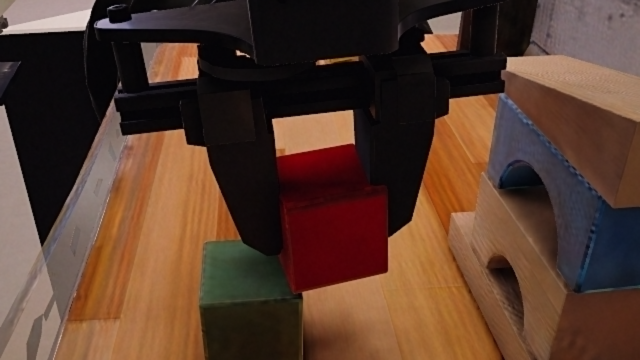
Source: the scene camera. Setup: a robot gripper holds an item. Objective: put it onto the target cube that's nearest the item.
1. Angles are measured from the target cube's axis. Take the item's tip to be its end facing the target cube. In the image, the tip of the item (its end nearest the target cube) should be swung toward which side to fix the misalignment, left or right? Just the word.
left
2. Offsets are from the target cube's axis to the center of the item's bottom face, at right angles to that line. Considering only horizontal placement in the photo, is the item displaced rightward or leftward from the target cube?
It's displaced rightward.
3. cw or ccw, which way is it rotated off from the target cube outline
ccw
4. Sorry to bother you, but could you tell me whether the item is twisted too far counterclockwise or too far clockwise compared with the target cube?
Counterclockwise
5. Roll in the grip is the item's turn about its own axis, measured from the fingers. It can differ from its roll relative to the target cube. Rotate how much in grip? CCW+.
-8°
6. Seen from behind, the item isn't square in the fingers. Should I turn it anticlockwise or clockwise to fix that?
clockwise
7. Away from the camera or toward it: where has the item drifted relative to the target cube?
Away from it
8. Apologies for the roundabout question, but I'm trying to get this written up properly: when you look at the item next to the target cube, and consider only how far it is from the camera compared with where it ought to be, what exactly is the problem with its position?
It's too far from the camera
